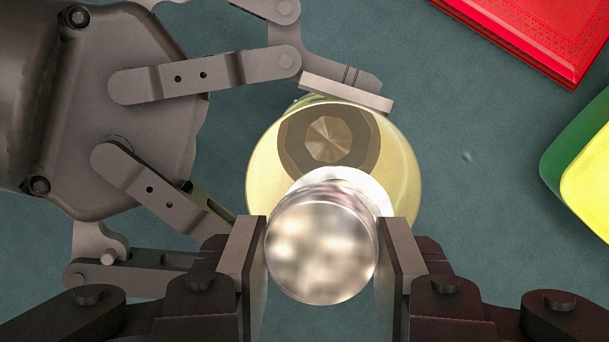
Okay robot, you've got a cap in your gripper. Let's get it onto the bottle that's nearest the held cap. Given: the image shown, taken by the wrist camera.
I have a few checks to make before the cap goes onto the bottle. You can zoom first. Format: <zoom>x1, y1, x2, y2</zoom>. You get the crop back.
<zoom>210, 130, 420, 340</zoom>
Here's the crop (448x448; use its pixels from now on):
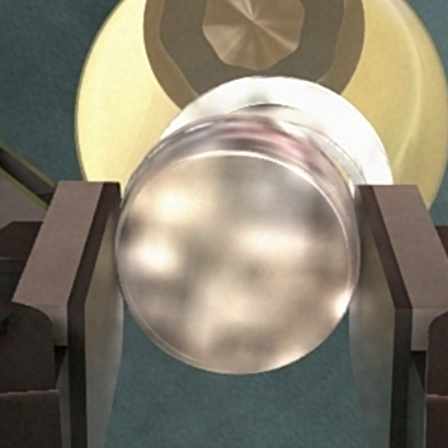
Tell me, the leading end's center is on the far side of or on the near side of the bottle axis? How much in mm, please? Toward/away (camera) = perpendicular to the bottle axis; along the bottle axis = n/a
near side, 0.6 mm
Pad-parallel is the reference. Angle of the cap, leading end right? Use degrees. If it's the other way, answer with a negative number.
0
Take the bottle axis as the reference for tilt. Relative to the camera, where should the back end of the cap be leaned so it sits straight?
Toward the camera
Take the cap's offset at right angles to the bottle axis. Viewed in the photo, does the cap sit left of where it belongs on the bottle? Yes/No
Yes
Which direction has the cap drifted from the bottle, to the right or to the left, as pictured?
It has drifted to the left.
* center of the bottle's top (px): (271,221)
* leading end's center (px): (237,227)
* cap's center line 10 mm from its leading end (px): (237,255)
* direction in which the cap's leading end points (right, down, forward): [0.03, -0.21, 0.98]
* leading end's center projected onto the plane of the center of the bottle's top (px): (237,219)
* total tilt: 2 degrees
